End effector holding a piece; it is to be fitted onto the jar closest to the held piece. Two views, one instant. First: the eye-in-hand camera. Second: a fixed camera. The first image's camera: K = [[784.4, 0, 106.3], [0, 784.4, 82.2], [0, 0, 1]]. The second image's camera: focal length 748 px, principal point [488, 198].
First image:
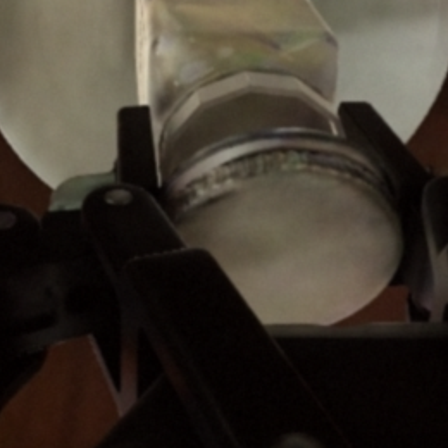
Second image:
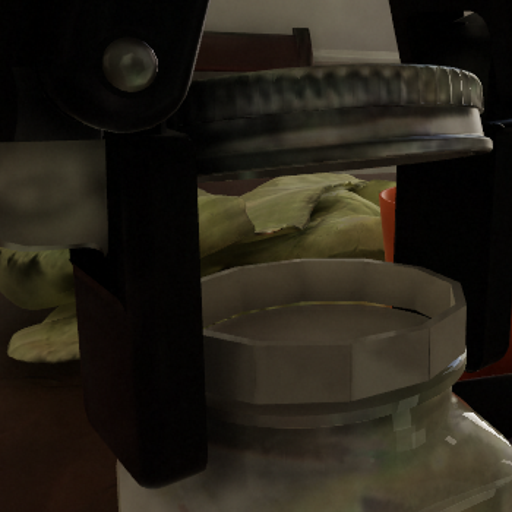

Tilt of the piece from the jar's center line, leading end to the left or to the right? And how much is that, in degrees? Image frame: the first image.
right, 4°

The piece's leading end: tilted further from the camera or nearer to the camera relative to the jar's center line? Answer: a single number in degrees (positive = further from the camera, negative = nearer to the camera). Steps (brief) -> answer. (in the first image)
Leading end at [269, 220]
10 mm back along its center line: [279, 262]
If it were straight, that would be at [280, 254]
The difference has a component of 8.0 px further from the camera
At about 4.71 px/mm, that's 8.0 / 4.71 = 1.7 mm
Its back end leans asin(1.7 / 10) = 10° that way, so its leading end points nearer to the camera
Answer: -10

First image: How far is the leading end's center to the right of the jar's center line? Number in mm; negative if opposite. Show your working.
Leading end at [269, 220], jar at [256, 171]
Gap along the axis ≈ 16.2 mm
Pushed straight on, it lands at [254, 173]
Its miss has a component of 1.7 px to the left
Scale that way ≈ 5.04 px/mm
Offset = 1.7 / 5.04 = 0.3 mm
Answer: -0.3
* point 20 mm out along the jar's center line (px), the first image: [275, 230]
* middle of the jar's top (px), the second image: [321, 293]
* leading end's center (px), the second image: [320, 170]
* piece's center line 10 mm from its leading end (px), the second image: [312, 92]
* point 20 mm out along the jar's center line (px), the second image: [320, 141]
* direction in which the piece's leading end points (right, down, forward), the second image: [0.09, 1.00, 0.03]
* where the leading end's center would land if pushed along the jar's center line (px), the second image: [321, 292]
